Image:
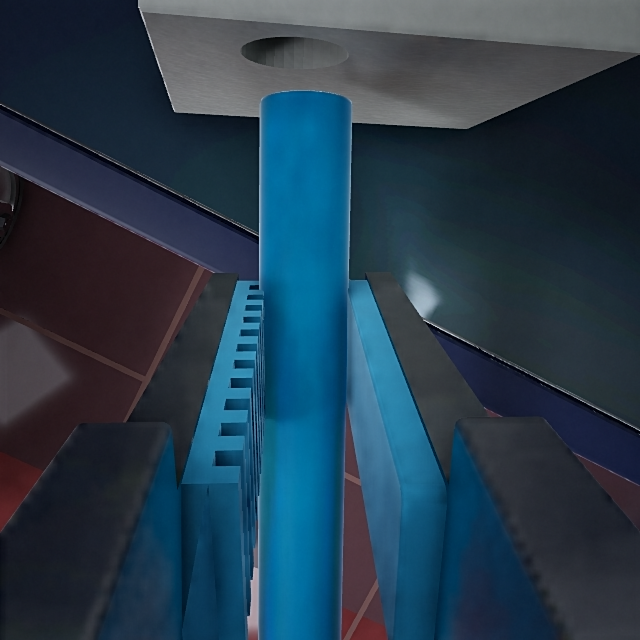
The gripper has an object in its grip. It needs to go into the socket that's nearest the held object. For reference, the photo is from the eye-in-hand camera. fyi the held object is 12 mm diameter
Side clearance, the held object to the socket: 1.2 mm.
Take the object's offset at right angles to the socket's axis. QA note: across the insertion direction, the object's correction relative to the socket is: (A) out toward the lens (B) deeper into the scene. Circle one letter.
B

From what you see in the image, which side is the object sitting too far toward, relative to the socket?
The right

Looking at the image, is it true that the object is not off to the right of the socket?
No
